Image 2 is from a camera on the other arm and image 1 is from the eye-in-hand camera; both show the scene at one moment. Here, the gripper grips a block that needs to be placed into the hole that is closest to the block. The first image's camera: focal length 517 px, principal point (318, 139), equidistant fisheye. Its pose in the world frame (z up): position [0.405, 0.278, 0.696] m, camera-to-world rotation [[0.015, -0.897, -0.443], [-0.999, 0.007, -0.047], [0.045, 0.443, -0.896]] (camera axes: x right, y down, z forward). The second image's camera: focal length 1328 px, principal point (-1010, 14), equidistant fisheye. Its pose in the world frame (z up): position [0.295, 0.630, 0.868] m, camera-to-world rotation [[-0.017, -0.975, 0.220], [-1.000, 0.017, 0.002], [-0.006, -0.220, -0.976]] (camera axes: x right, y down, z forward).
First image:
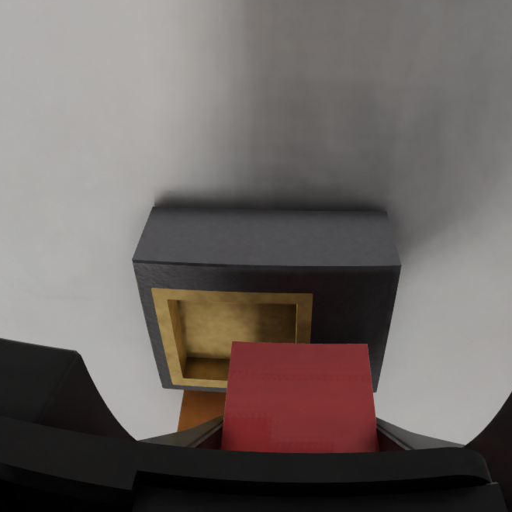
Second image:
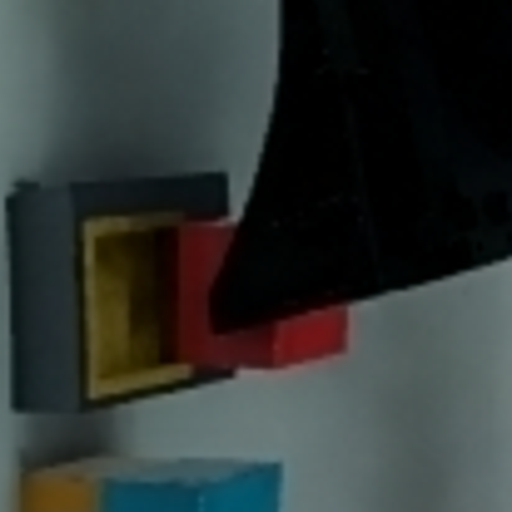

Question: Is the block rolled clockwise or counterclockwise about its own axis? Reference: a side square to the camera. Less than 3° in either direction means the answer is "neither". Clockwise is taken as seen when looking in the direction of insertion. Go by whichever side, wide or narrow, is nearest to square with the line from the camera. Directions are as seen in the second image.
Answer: Counterclockwise
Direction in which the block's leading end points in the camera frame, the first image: [-0.03, -0.50, 0.86]
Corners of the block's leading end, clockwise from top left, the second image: (177, 225), (252, 216), (251, 347), (176, 363)
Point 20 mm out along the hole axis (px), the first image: (230, 391)

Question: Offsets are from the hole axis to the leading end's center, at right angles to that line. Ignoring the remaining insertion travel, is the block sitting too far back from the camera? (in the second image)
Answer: Yes.

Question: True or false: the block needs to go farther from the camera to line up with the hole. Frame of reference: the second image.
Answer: False
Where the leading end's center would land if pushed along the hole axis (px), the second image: (181, 291)

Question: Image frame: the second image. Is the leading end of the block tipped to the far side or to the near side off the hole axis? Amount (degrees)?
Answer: 0.7° to the far side
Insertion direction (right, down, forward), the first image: [-0.04, -0.44, 0.90]

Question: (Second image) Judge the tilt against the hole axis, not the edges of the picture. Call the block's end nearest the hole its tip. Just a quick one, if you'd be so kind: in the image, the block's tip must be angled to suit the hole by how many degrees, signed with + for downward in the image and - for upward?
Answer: +4.0°

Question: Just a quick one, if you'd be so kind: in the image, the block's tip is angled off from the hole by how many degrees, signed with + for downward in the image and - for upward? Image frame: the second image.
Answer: -4.0°
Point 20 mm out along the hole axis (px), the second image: (187, 297)
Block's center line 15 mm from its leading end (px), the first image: (298, 419)
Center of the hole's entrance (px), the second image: (140, 301)
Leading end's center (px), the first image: (298, 379)
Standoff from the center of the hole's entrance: 0.0152 m
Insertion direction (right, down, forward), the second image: [0.01, 0.22, 0.98]

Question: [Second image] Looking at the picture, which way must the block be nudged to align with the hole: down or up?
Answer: Down

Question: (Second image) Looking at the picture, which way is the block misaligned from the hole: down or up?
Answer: Up
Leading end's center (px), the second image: (216, 288)
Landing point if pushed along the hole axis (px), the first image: (297, 344)
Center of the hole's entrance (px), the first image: (235, 345)
